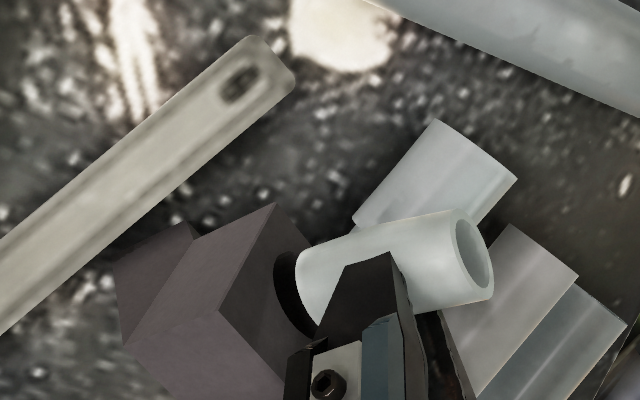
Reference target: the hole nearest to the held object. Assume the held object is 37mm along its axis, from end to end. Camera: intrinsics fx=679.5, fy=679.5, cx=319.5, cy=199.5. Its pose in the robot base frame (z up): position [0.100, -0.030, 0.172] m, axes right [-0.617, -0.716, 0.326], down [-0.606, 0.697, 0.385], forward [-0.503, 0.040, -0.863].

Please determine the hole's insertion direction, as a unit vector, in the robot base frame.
[0.00, 0.82, -0.57]
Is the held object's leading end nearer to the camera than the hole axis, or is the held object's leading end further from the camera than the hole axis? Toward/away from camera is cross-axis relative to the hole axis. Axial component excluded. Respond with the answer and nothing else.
Nearer
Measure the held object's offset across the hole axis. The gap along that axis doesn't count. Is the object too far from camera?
No
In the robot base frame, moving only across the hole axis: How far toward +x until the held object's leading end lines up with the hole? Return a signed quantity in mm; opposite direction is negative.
-1
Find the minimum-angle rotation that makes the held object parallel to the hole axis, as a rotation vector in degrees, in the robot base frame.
[4, 1, 2]
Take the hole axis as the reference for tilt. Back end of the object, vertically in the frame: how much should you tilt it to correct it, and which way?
5°, up
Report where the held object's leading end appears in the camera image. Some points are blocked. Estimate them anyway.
[324, 291]
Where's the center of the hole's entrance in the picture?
[305, 296]
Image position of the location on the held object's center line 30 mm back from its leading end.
[442, 261]
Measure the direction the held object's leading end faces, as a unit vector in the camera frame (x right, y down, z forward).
[-0.79, 0.28, 0.55]
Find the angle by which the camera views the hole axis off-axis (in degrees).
54°
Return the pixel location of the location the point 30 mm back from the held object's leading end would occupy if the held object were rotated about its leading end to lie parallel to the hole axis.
[439, 249]
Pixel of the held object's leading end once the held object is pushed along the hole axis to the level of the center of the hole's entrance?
[301, 299]
